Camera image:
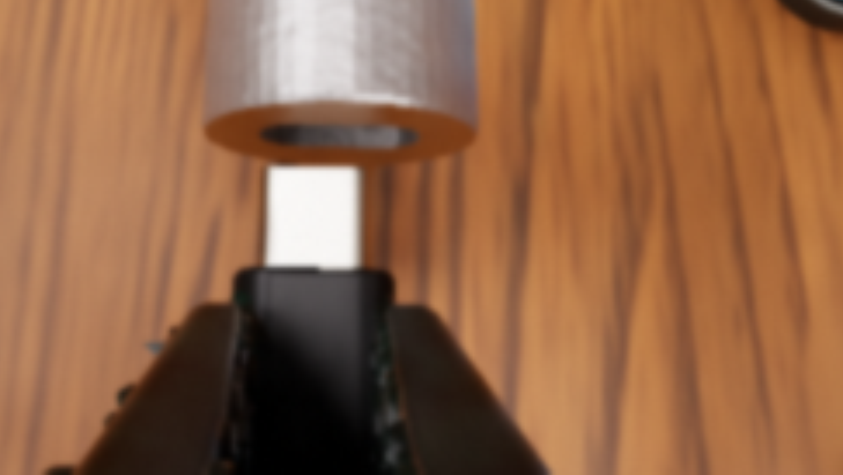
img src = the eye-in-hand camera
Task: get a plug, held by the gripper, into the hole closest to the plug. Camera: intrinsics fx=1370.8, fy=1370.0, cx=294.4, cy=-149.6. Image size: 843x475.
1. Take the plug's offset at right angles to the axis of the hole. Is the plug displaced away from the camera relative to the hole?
No

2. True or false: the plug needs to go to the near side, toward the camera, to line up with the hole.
False

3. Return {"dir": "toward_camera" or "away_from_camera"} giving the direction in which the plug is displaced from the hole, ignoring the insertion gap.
{"dir": "toward_camera"}

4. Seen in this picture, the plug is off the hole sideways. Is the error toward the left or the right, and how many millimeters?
Toward the left, 1.9 mm

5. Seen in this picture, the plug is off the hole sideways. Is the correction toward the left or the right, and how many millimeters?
Toward the right, 1.9 mm
